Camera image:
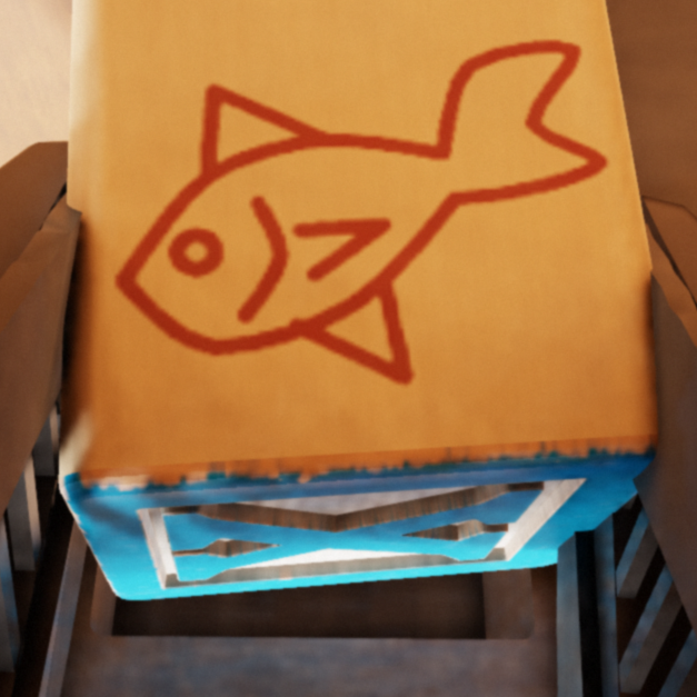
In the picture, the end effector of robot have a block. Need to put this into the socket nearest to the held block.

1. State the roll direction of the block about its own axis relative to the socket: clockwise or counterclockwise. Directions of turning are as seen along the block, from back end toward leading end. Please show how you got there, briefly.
Across its leading end, its midline runs from (117,383) to (533,362)
Matched to the socket, that would run from (118,364) to (534,380)
So it's rolled about 5° counterclockwise
Answer: counterclockwise
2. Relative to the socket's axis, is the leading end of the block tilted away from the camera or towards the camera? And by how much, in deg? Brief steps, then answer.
If it were straight, the block would be seen about 32° from end-on
It's seen about 19° from end-on
Its back end leans 32 - 19 = 13° towards the camera, so its leading end points away from the camera
Answer: away, 13°
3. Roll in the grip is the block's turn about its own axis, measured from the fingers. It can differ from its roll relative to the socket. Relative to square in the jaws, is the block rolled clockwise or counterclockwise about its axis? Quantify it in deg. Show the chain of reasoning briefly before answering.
Across its leading end, its midline runs from (117,383) to (533,362)
Square in the fingers, that would run from (119,358) to (534,386)
So it's rolled about 7° counterclockwise
Answer: counterclockwise, 7°
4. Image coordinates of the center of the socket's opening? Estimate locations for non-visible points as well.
(324,438)
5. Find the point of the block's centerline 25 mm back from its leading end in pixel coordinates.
(361,222)
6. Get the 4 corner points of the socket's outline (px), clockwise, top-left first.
(138,262), (507,285), (536,639), (87,635)
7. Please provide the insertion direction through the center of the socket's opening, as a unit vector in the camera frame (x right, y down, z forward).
[-0.19, 0.60, 0.78]
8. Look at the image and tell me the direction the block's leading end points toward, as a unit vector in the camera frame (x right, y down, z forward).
[-0.18, 0.42, 0.89]
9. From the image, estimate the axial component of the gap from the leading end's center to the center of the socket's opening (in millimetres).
9.8 mm
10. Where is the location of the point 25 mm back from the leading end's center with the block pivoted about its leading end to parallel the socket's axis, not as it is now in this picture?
(372,143)
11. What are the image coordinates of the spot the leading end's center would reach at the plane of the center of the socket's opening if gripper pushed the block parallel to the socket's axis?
(321,438)
